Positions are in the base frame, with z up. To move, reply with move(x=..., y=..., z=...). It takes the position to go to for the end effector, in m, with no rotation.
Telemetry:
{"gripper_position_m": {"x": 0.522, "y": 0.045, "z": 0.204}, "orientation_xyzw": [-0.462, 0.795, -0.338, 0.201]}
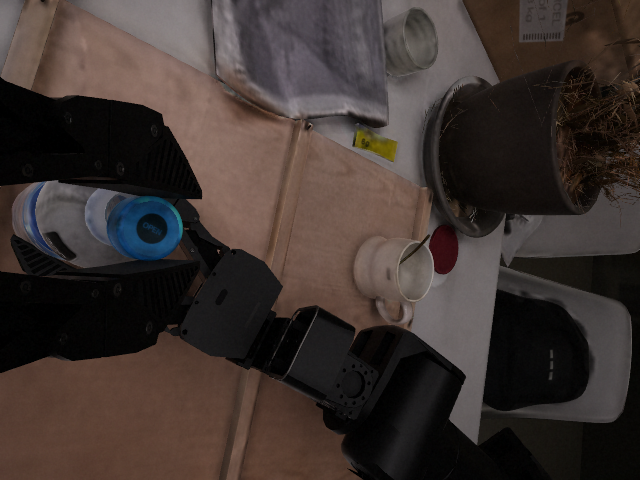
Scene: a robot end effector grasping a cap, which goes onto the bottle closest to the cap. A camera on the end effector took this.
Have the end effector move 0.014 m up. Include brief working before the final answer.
Now at {"x": 0.522, "y": 0.045, "z": 0.204}
Move by {"x": 0.000, "y": 0.000, "z": 0.014}
x: 0.522 + 0.000 = 0.522
y: 0.045 + 0.000 = 0.045
z: 0.204 + 0.014 = 0.218
So: move(x=0.522, y=0.045, z=0.218)
